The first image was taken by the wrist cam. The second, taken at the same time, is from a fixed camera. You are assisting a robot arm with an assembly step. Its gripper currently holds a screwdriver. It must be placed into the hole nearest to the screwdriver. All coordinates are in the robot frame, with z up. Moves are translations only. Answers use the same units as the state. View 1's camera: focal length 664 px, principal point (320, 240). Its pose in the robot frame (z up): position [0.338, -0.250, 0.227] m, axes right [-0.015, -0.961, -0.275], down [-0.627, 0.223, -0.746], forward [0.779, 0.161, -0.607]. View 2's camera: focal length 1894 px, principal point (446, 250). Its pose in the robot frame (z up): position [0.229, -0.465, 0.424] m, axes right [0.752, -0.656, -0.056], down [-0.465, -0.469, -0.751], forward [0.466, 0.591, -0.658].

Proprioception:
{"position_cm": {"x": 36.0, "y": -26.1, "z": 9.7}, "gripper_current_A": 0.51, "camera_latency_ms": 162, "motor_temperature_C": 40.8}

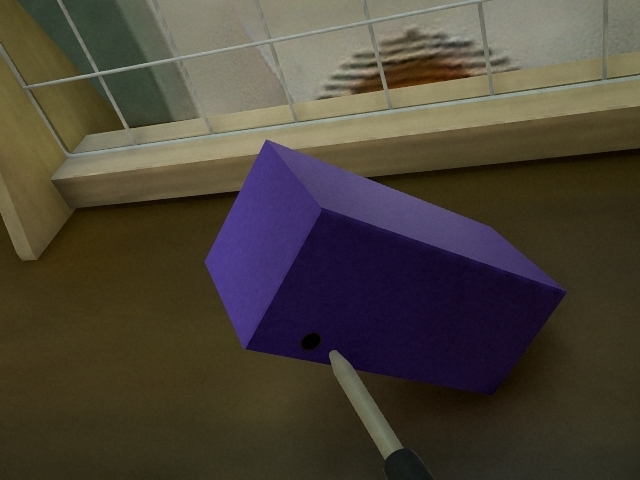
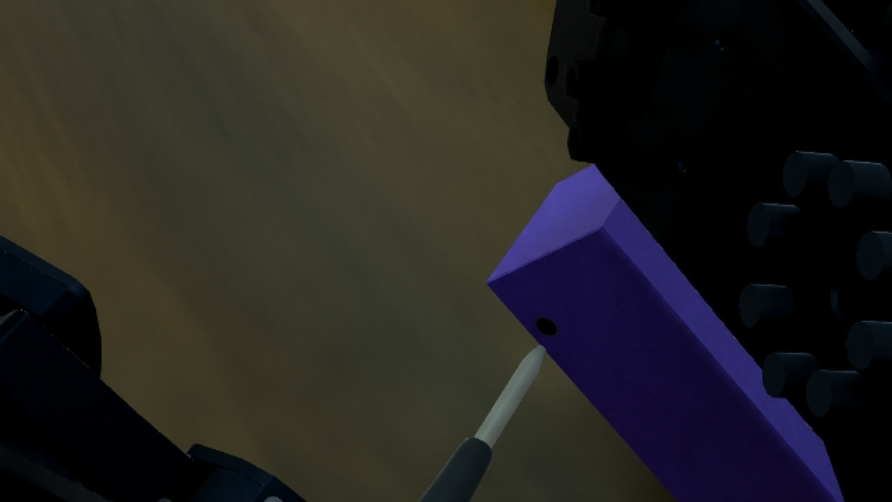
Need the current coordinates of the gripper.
{"x": 36.0, "y": -26.1, "z": 9.7}

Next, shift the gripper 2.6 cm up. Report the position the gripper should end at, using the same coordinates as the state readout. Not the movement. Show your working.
Now at {"x": 36.0, "y": -26.1, "z": 9.7}
Move by {"x": 0.0, "y": 0.0, "z": 2.6}
x: 36.0 + 0.0 = 36.0
y: -26.1 + 0.0 = -26.1
z: 9.7 + 2.6 = 12.3
=> {"x": 36.0, "y": -26.1, "z": 12.3}

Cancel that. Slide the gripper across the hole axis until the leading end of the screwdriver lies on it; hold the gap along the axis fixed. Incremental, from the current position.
{"x": -0.1, "y": 0.3, "z": -0.2}
